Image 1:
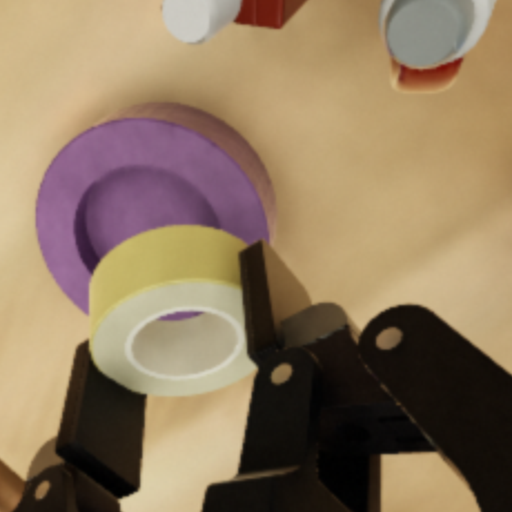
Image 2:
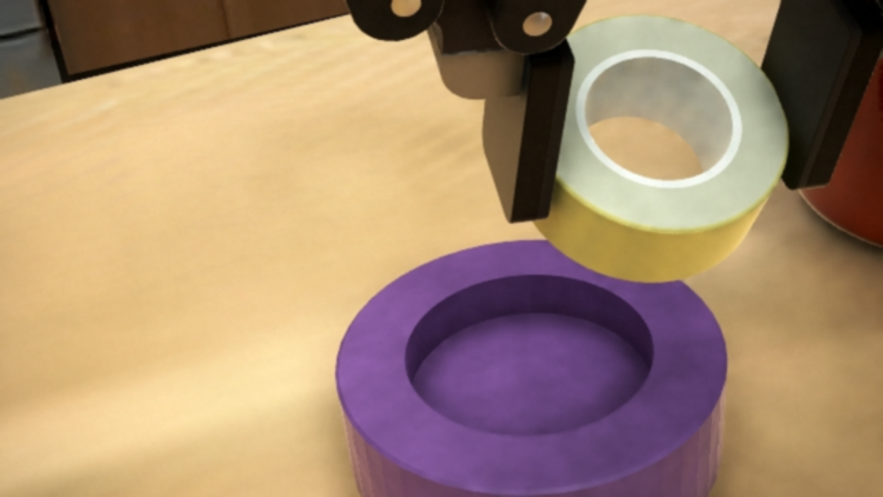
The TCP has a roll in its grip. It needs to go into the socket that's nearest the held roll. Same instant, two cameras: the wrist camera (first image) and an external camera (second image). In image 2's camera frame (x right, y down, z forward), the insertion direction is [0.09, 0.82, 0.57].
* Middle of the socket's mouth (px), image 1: (146, 240)
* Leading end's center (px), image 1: (176, 289)
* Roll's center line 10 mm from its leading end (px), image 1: (180, 318)
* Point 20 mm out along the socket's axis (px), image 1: (127, 266)
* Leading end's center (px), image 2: (635, 174)
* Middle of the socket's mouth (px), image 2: (528, 348)
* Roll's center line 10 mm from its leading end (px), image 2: (647, 143)
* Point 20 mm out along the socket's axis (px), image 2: (522, 269)
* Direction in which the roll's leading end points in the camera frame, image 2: [-0.08, 0.48, 0.87]
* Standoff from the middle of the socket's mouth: 41.8 mm
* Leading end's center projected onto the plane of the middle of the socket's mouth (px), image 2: (634, 350)
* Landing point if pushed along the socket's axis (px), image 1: (208, 227)
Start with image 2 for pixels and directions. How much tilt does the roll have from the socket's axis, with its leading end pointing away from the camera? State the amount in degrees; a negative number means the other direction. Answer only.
25.7
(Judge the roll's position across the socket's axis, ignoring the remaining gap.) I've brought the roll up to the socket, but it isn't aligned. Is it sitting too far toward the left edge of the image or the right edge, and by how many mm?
The right edge, 21.6 mm
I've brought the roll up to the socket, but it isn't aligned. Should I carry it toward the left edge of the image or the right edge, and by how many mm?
The left edge, 21.6 mm
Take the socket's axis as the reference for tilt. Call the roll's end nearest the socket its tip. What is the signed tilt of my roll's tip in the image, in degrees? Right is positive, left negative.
-11.1°
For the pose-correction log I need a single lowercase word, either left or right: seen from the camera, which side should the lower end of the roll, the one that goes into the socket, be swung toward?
right
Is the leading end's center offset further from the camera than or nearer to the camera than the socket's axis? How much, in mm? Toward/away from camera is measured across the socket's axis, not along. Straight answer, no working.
Nearer, 1.3 mm
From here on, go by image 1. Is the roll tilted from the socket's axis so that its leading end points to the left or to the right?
Left
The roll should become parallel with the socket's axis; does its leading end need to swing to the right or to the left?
Right
